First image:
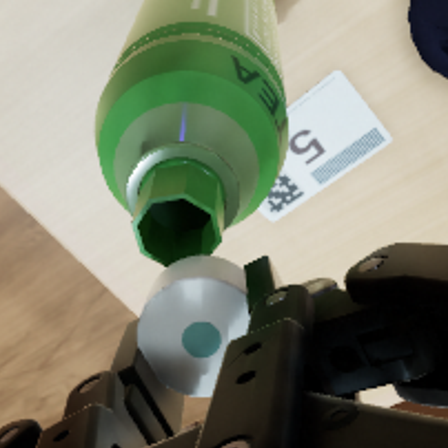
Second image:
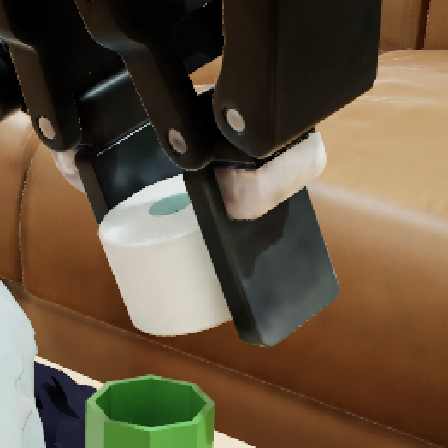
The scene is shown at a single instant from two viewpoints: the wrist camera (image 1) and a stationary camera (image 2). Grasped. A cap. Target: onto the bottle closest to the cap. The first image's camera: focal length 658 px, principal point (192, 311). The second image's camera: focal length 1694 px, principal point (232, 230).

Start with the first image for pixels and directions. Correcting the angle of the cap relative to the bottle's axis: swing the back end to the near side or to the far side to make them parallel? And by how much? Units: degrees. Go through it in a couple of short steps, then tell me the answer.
If it were straight, the cap would be seen about 40° from end-on
It's seen about 19° from end-on
Its back end leans 40 - 19 = 21° to the near side, so its leading end points to the far side
Answer: Far side, 21°

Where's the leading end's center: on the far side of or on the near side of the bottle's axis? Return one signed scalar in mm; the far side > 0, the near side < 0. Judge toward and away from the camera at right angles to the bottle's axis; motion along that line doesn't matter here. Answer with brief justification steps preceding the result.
The first image: leading end at (204, 310), bottle at (176, 233)
The second image: leading end at (204, 297), bottle at (150, 402)
Let g be the gap along the axis, d the offset away from the first image's camera, and s the offset to the right in the first image
s ≈ 9.5 mm
In the first image it looks 18.5 mm out along the axis: 0.55 g + 0.83 d - 0.04 s = 18.5
In the second image it looks 20.7 mm out along the axis: 0.9 g + 0.04 d + 0.43 s = 20.7
Solving: g = 18.0 mm, d = 10.8 mm
Answer: 10.8

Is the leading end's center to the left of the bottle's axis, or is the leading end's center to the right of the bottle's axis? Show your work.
Leading end at (204, 310), bottle at (176, 233)
Gap along the axis ≈ 18.0 mm
Pushed straight on, it lands at (207, 269)
Its miss has a component of 34.7 px right
Scale that way ≈ 3.66 px/mm
Offset = 34.7 / 3.66 = 9.5 mm
Answer: Right
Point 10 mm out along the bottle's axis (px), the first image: (173, 254)
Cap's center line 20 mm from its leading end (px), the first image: (201, 338)
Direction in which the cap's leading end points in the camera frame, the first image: [0.05, -0.33, 0.94]
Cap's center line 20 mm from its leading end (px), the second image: (171, 207)
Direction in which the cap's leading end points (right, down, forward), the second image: [0.31, 0.87, 0.38]
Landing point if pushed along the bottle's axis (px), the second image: (201, 380)

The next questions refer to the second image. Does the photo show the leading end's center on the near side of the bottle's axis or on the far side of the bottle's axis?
Far side

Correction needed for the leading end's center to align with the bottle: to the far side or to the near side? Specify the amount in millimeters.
Near side, 10.5 mm
